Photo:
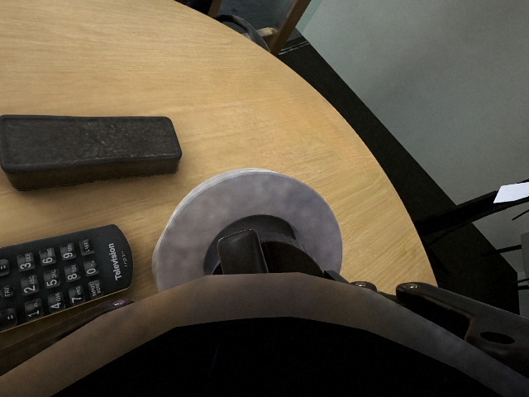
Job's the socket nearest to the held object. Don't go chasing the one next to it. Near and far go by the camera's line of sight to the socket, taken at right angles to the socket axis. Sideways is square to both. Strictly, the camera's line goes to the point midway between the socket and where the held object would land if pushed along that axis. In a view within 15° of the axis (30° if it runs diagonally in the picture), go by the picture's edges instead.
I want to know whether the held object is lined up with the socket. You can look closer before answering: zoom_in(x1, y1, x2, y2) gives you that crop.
zoom_in(200, 180, 390, 370)
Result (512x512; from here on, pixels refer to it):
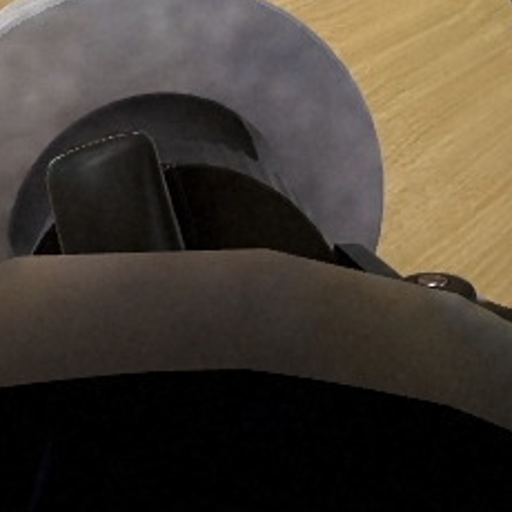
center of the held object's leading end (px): [181, 286]
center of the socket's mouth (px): [156, 234]
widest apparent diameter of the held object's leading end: 298 px
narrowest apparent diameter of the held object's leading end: 290 px
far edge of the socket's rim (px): [211, 343]
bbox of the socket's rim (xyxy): [7, 92, 289, 365]
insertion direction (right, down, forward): [-0.25, -0.20, 0.95]
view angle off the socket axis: 29.4 degrees
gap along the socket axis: 9.7 mm
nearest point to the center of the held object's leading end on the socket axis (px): [166, 253]
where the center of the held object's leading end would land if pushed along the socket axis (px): [171, 265]
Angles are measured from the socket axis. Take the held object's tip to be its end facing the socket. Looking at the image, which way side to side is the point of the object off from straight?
Right
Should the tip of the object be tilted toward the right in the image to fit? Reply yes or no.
no
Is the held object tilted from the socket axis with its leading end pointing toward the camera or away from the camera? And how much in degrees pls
away, 13.1 degrees
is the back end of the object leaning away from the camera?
no
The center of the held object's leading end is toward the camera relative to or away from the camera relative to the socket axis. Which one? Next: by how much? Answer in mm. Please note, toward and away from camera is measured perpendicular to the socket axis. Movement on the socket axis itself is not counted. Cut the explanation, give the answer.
away, 9.5 mm
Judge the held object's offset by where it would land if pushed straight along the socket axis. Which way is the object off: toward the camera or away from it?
Away from the camera, 9.5 mm.
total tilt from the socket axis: 16.4 degrees
